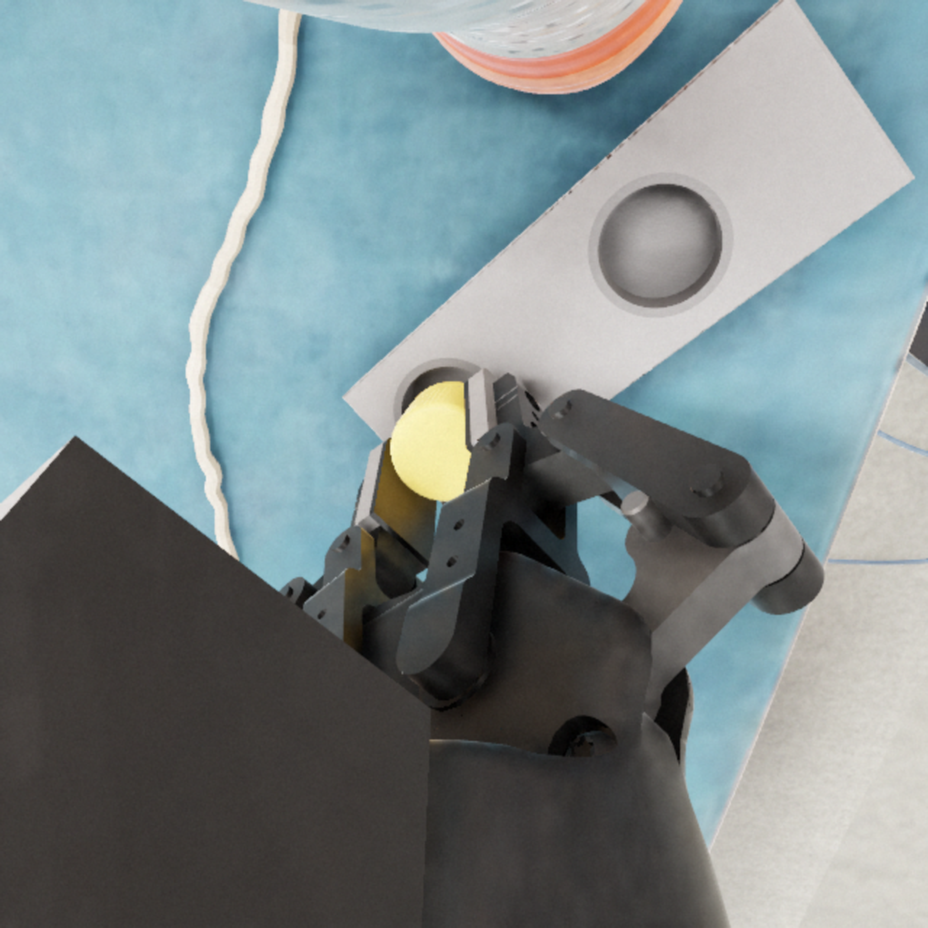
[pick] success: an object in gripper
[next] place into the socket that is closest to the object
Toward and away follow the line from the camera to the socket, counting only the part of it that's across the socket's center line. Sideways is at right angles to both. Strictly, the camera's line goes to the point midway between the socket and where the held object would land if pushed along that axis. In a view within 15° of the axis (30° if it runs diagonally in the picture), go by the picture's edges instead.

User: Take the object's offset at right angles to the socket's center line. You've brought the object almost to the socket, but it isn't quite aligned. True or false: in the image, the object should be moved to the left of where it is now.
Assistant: True

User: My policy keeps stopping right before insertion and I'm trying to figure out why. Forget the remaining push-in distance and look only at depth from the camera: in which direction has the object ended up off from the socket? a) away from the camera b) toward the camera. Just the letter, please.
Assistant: a

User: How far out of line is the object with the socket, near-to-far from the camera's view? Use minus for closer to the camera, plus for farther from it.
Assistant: +2.0 mm

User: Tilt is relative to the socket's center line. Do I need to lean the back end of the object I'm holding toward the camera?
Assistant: No.
